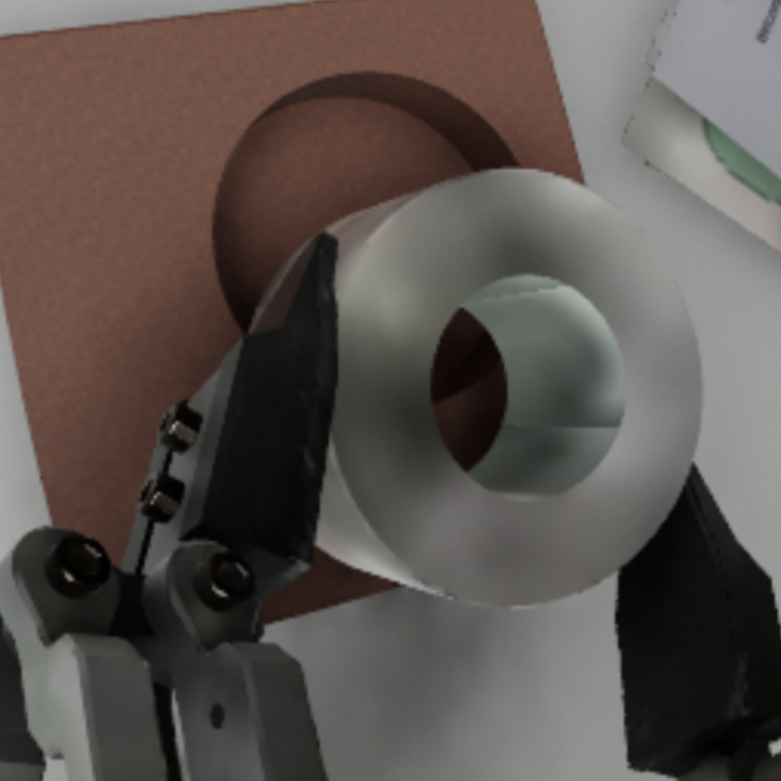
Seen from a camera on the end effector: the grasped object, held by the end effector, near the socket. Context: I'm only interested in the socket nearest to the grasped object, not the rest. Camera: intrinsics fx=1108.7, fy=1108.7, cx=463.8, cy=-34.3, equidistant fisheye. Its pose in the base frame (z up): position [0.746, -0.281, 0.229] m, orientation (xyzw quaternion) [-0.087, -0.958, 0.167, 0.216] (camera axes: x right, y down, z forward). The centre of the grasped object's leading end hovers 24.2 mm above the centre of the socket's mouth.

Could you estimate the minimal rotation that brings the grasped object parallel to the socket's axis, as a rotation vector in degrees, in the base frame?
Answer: [2, 7, 0]
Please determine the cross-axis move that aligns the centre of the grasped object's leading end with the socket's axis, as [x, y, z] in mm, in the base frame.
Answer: [-8.6, -27.7, 0.0]
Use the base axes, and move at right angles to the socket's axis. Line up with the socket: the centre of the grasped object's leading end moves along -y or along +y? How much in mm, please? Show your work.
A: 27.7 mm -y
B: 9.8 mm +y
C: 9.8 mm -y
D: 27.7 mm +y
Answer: Move toward the bottom of the picture ≈ -27.8 mm, along [0.01, 1.00, 0.00]
Move to the far side ≈ 8.4 mm, along [-1.00, 0.01, 0.00]
y: -27.8 × 1.0 + 8.4 × 0.01 = -27.7 mm
Answer: A
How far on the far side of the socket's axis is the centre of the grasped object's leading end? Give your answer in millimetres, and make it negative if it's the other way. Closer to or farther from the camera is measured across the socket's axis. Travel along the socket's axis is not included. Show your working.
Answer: Leading end at (423, 390), socket at (384, 237)
Gap along the axis ≈ 24.2 mm
Pushed straight in, it lands at (376, 391)
Its miss has a component of 42.7 px to the near side
Scale that way ≈ 5.11 px/mm
Offset = 42.7 / 5.11 = 8.4 mm
Answer: -8.4
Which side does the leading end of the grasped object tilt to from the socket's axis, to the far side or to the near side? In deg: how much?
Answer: near side, 7°
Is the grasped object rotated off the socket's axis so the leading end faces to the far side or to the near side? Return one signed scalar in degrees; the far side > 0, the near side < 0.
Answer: -7
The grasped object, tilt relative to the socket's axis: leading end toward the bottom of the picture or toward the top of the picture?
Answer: up
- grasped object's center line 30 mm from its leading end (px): (523, 387)
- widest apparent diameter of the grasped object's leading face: 374 px
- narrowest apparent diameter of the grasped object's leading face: 340 px
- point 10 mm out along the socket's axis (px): (402, 230)
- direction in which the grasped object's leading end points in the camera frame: [-0.49, 0.33, 0.80]
